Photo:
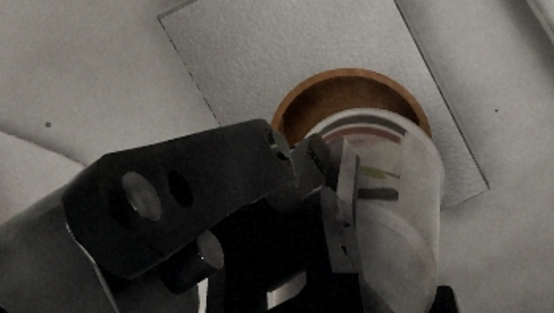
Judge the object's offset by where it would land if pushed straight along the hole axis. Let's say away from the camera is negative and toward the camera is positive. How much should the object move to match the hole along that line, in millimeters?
+5.3 mm

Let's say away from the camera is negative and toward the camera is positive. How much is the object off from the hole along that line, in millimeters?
-5.3 mm

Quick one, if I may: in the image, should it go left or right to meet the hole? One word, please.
left

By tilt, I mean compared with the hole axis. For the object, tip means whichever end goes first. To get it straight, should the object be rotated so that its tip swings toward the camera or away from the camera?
Away from the camera

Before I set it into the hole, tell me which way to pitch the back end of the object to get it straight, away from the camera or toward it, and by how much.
Toward the camera by 3°

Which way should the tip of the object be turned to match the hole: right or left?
Left
